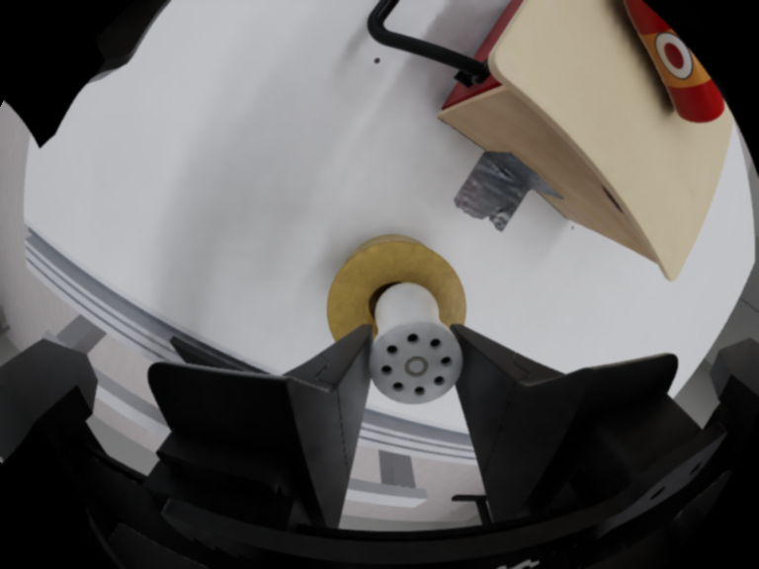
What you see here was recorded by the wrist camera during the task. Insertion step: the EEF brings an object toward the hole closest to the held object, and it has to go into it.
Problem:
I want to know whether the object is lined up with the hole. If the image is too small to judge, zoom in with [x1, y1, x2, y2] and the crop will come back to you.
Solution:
[310, 220, 480, 390]
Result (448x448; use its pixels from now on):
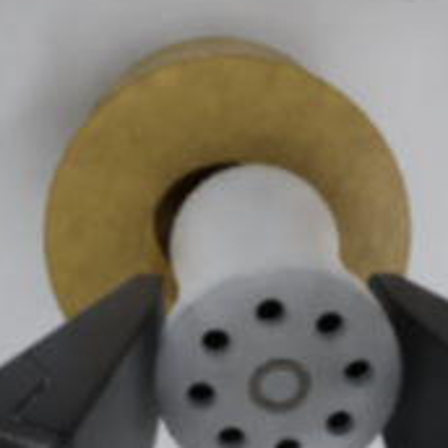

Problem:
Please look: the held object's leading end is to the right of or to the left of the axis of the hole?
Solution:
right

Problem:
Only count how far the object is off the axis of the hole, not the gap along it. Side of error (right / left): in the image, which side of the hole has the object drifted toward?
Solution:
Right

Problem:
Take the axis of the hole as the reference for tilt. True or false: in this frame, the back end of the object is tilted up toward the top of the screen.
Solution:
False

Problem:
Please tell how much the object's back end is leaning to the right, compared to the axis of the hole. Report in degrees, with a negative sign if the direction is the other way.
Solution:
-0.7

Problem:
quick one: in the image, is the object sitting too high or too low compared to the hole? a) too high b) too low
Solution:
a

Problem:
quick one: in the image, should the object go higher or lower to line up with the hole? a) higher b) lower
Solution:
b
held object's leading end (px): [253, 243]
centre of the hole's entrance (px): [228, 244]
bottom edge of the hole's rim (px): [227, 322]
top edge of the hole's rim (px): [229, 162]
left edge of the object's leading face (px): [171, 242]
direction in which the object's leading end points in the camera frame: [0.03, -0.21, 0.98]
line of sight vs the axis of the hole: 14.4°

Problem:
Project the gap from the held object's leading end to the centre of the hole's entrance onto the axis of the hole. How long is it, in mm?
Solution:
Can't tell exactly when looking along the axis: roughly 0 to 12 mm. A look from the side would settle it.
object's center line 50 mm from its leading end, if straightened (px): [282, 342]
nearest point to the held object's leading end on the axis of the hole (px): [229, 247]
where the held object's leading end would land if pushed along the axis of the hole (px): [252, 240]
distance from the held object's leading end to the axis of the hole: 4.5 mm
